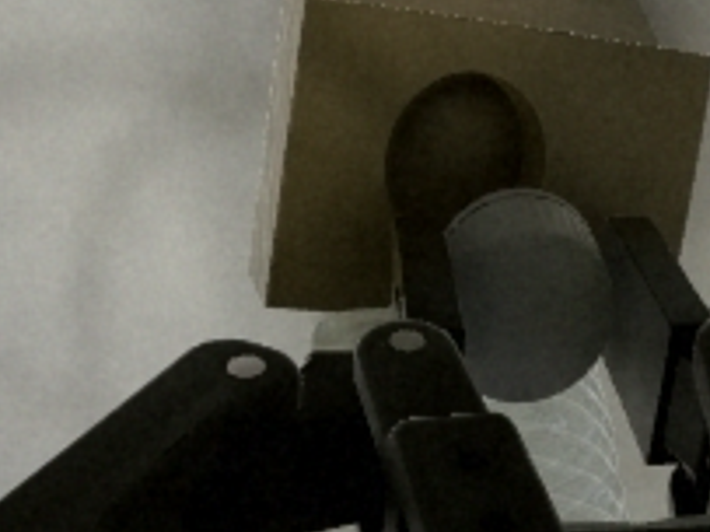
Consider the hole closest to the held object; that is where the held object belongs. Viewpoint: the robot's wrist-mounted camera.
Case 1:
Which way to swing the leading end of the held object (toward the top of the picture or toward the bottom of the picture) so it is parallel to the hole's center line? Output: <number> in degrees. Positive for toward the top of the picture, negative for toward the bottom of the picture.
-9.0
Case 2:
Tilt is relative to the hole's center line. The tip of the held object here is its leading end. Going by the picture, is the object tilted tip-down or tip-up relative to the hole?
tip-up
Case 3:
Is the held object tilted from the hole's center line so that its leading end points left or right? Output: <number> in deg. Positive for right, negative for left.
12.7
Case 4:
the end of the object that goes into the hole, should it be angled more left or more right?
left
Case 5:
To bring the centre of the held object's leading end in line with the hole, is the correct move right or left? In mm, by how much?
left, 5.7 mm
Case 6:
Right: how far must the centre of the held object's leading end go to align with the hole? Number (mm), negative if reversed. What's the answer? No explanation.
-5.7
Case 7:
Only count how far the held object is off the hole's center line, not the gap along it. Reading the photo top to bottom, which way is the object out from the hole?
Toward the bottom
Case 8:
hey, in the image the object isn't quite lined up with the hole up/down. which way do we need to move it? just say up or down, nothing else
up
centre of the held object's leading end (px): [514, 273]
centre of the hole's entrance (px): [467, 163]
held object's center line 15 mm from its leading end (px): [528, 316]
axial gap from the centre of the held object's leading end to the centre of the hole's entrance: 8.6 mm
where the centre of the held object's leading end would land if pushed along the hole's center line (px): [496, 259]
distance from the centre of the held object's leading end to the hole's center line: 17.5 mm
